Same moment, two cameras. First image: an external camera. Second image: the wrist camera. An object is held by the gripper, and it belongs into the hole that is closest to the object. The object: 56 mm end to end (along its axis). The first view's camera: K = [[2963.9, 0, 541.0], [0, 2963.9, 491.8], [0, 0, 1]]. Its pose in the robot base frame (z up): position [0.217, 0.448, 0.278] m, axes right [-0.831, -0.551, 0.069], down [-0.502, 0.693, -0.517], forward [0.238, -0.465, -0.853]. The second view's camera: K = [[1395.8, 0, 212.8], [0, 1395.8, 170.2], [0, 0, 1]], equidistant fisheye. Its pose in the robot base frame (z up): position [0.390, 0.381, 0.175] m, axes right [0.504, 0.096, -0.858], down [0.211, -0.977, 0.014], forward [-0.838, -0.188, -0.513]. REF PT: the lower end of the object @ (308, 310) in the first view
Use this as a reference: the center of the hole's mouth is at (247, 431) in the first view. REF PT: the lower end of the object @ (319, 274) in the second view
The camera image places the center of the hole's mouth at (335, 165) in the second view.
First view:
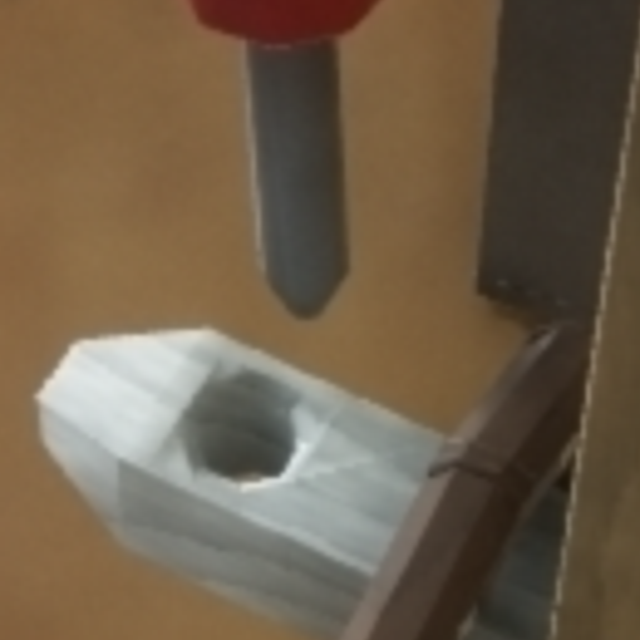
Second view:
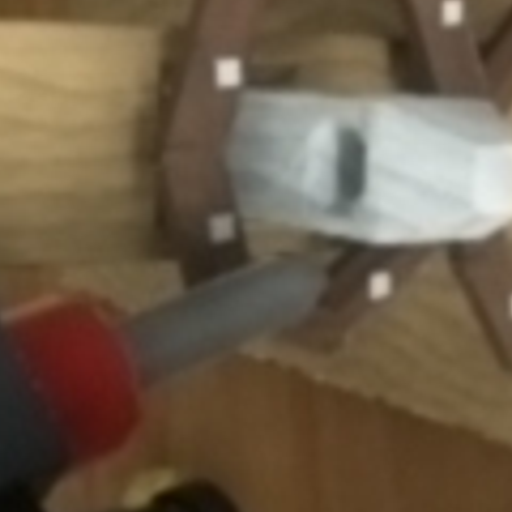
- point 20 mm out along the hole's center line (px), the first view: (243, 268)
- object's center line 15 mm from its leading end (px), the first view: (296, 141)
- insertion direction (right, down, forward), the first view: [-0.07, 0.52, 0.85]
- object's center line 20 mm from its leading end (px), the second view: (155, 344)
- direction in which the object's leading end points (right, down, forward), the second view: [0.74, -0.25, 0.63]
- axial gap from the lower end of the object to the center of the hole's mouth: 1.8 mm
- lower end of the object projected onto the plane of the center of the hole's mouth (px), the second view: (334, 273)
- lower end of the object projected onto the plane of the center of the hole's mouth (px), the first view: (308, 324)
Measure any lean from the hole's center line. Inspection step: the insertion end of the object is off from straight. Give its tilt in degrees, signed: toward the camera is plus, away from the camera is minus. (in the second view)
-9°
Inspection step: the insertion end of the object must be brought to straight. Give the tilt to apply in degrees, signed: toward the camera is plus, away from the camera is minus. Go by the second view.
9°
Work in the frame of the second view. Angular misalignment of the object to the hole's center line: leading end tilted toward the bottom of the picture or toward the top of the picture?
up
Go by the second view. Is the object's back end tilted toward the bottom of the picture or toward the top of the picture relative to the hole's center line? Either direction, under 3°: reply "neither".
down
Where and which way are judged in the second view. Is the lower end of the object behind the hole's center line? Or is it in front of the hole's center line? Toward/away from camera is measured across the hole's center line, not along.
behind
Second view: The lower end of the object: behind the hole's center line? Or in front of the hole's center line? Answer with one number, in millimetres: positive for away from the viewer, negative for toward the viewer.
0.7
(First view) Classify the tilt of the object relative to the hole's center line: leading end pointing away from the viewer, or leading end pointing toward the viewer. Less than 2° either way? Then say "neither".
toward
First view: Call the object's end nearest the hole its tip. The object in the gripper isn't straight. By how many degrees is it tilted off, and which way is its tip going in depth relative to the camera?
16°, tip toward the camera
